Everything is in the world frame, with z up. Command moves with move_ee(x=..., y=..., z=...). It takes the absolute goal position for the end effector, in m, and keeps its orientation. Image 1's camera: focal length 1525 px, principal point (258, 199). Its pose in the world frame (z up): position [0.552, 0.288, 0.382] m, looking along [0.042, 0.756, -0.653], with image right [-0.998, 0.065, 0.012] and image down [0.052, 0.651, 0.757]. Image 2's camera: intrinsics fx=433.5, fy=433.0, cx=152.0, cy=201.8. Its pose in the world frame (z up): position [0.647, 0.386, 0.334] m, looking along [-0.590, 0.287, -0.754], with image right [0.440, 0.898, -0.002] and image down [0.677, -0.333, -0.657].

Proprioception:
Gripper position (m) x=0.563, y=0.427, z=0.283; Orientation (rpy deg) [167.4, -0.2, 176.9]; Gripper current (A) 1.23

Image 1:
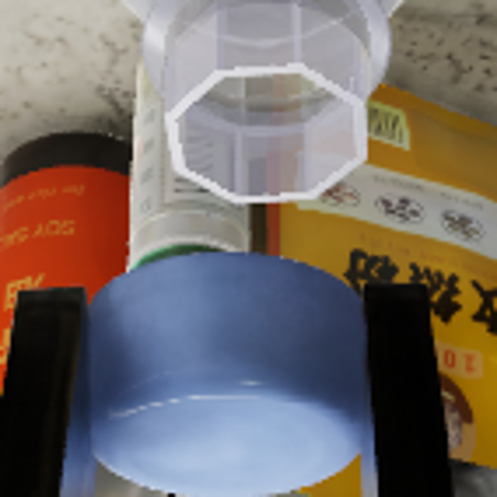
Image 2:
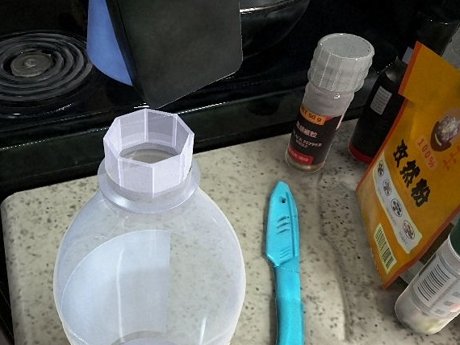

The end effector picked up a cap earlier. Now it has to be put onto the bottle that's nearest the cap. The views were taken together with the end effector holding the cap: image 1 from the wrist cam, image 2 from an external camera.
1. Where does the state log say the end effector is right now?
x=0.563, y=0.427, z=0.283
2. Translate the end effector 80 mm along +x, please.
move_ee(x=0.643, y=0.427, z=0.283)
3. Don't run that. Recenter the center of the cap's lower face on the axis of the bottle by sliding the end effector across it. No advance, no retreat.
move_ee(x=0.558, y=0.428, z=0.283)
